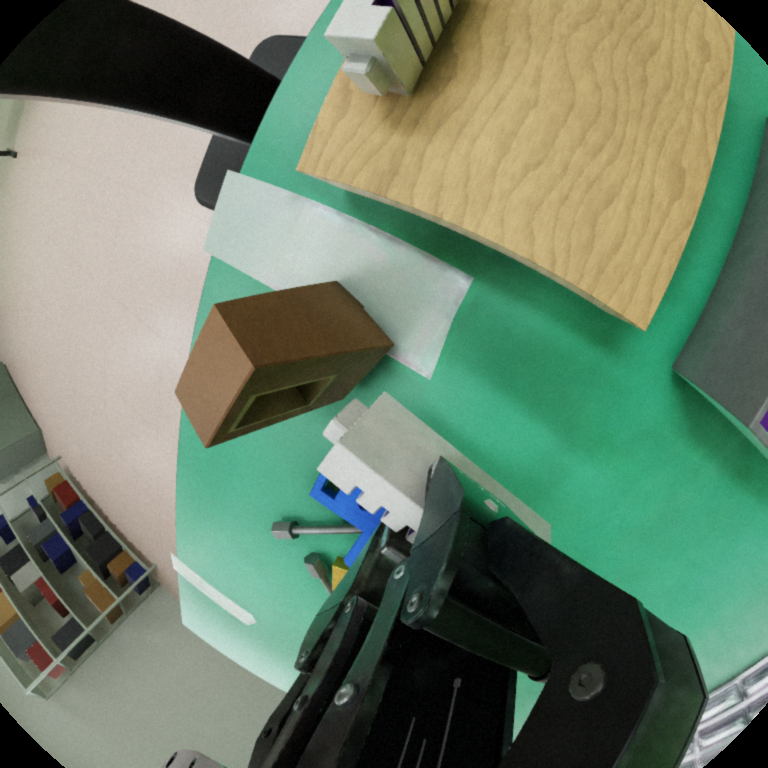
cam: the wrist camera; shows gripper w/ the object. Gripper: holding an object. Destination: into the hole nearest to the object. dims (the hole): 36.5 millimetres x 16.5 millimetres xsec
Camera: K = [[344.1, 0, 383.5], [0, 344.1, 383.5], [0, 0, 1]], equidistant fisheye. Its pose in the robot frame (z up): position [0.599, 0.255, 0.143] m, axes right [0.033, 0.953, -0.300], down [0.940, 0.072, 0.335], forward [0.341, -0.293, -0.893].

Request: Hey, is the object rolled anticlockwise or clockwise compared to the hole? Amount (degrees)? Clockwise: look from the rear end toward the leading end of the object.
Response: anticlockwise, 5°
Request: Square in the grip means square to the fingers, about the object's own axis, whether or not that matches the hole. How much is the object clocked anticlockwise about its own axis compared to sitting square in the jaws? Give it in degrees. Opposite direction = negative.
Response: 8
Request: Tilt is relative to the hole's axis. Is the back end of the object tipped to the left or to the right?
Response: right
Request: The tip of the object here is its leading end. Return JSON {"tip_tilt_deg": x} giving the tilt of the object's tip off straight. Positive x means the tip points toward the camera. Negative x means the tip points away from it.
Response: {"tip_tilt_deg": 4}
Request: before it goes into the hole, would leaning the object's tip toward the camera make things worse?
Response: yes
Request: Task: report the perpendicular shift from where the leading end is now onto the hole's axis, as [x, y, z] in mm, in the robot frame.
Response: [7.2, -8.0, 3.6]
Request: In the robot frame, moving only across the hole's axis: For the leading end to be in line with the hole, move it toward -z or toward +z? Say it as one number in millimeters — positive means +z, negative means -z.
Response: 4
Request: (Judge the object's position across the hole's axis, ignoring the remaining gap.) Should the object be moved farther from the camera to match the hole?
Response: Yes
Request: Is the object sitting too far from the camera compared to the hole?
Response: No
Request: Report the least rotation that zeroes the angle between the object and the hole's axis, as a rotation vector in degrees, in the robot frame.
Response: [9, -7, -7]
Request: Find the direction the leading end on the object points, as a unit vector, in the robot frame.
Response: [-0.59, -0.80, -0.03]
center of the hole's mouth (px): (286, 401)
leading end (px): (338, 415)
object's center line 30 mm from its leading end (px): (414, 476)
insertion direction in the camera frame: [-0.63, -0.76, 0.19]
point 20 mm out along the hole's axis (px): (322, 449)
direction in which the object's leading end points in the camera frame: [-0.78, -0.63, 0.06]
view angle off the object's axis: 84°
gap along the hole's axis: 15 mm
